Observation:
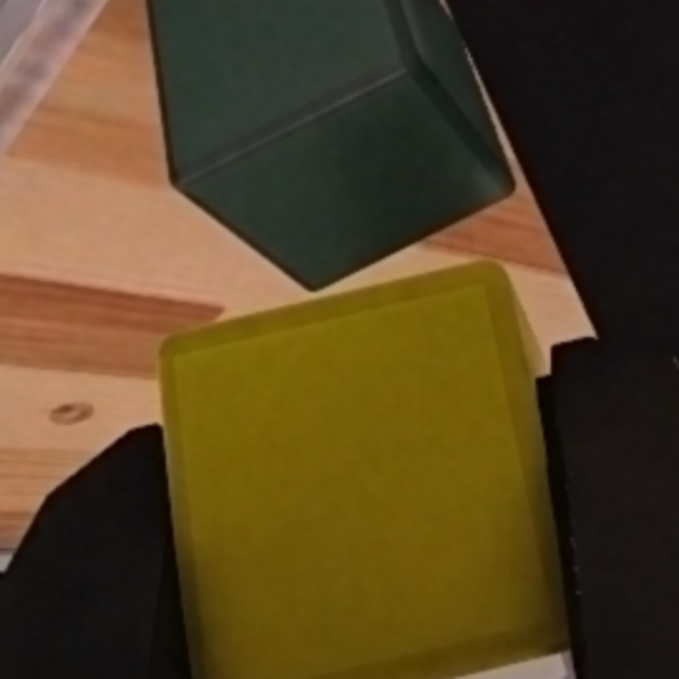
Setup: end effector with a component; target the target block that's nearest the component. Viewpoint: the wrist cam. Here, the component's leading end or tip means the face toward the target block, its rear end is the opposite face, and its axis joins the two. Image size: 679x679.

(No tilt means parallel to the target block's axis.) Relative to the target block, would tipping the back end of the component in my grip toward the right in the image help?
Yes

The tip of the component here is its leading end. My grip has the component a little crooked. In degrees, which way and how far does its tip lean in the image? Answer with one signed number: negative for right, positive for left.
-5°

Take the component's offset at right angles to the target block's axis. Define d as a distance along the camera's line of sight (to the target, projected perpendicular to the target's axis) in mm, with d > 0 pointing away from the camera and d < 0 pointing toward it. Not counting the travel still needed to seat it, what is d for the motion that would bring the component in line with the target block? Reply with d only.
-4.1

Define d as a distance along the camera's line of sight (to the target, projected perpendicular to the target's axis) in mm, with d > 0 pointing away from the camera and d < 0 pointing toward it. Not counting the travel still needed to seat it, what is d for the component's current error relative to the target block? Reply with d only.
4.1

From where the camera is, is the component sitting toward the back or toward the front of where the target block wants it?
back

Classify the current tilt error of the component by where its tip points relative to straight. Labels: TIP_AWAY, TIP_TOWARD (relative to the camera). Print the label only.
TIP_TOWARD

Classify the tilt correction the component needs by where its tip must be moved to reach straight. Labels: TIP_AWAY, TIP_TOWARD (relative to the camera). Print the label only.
TIP_AWAY

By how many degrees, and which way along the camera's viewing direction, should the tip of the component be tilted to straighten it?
18° away from the camera
